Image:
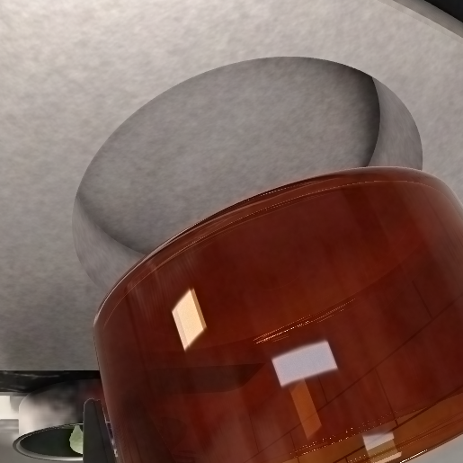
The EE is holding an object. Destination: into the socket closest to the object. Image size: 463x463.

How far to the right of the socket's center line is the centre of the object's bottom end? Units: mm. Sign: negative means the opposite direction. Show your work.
Leading end at [279, 278], socket at [259, 223]
Gap along the axis ≈ 15.8 mm
Pushed straight in, it lands at [258, 224]
Its miss has a component of 1.1 px left
Scale that way ≈ 4.29 px/mm
Offset = 1.1 / 4.29 = 0.3 mm
Answer: -0.3
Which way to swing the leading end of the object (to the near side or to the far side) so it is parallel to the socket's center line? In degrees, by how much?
14° to the far side
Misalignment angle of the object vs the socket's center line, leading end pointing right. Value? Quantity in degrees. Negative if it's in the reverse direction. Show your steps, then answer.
Leading end at [279, 278]
30 mm back along its center line: [330, 412]
If it were straight, that would be at [325, 409]
The difference has a component of 3.9 px right
At about 5.26 px/mm, that's 3.9 / 5.26 = 0.7 mm
Its rear end leans asin(0.7 / 30) = 1° that way, so its leading end points left
Answer: -1
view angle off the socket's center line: 51°
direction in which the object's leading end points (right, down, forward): [-0.30, -0.88, 0.37]
